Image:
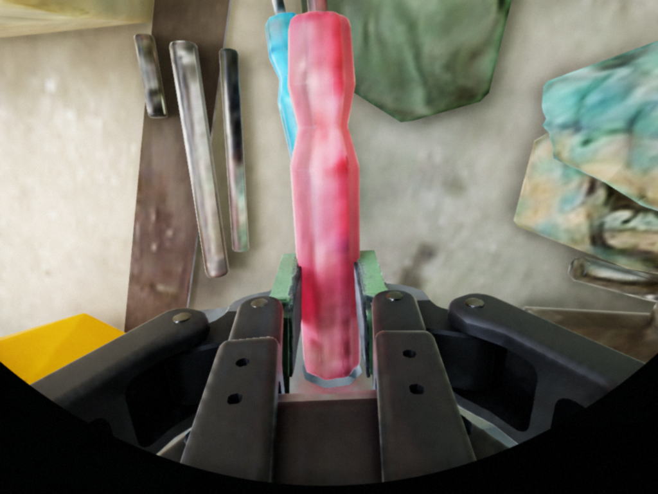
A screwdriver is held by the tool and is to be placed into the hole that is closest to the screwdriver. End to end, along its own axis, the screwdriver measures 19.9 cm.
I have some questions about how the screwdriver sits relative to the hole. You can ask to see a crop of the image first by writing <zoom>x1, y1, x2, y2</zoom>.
<zoom>200, 180, 470, 450</zoom>
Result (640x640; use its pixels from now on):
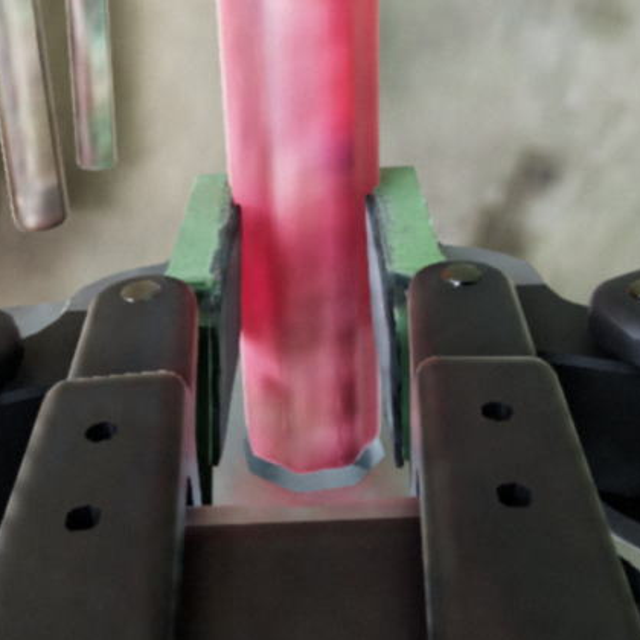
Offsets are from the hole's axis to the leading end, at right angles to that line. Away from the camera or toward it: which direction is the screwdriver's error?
Toward the camera.
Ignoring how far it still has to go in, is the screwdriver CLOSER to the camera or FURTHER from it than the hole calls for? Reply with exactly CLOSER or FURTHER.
CLOSER
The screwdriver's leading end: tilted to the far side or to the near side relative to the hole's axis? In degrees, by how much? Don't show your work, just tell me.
4.0° to the far side
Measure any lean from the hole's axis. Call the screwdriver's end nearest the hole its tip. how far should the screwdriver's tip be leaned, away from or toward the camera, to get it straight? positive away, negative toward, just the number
-4.0°
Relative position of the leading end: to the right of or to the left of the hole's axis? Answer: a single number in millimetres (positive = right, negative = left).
+0.1
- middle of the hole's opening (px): (312, 446)
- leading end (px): (313, 436)
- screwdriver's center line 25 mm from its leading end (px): (306, 309)
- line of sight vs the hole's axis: 55.8°
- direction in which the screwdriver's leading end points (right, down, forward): [0.04, 0.94, 0.33]
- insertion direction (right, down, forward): [0.02, 0.97, 0.26]
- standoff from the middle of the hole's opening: 3.1 mm
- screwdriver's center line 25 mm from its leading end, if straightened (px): (310, 304)
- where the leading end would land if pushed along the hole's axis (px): (313, 451)
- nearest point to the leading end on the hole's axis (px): (312, 431)
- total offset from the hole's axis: 1.6 mm
